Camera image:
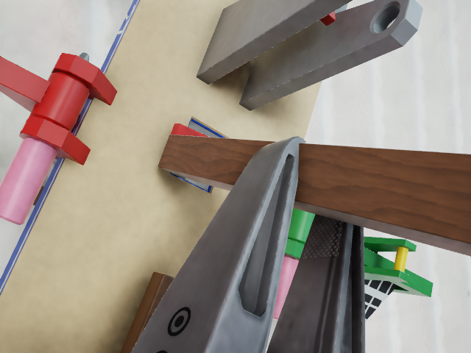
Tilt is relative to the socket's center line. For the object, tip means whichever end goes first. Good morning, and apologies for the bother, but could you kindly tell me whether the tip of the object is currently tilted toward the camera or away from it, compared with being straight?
Away
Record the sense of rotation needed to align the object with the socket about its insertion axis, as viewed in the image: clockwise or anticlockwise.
clockwise
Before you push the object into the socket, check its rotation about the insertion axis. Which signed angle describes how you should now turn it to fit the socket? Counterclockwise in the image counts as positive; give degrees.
-5.4°
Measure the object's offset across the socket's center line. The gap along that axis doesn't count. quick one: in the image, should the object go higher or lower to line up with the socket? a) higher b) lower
b
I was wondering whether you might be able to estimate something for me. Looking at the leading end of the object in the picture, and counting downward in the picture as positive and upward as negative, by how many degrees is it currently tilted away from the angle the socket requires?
-9.9°
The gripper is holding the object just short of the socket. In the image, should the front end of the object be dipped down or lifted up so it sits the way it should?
down
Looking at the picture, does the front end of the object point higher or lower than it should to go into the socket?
higher
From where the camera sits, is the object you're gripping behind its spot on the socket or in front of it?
In front
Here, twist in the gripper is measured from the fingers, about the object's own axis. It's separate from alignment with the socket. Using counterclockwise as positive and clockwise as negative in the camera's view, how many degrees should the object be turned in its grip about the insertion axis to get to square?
-12.2°
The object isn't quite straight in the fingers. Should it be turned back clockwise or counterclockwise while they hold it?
It should be turned back clockwise, 12.2 degrees.
